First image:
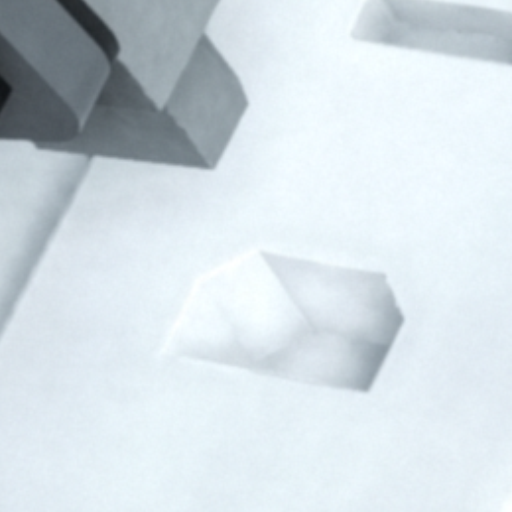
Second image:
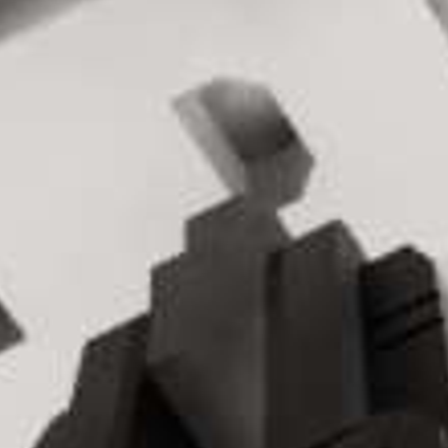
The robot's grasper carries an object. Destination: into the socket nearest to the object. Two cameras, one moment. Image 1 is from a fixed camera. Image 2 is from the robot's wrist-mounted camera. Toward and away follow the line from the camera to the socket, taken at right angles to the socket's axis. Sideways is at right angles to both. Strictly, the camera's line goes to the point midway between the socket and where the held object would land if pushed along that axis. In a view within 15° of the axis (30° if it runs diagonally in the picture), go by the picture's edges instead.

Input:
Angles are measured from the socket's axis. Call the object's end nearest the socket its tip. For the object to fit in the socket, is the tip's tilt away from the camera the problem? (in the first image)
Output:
No
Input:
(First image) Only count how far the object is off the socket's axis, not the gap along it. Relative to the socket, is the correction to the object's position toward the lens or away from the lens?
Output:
Toward the lens
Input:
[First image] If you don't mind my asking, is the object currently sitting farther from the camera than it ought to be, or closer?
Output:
farther
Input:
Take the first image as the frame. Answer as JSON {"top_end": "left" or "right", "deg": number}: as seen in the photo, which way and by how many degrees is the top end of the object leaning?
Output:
{"top_end": "left", "deg": 3}
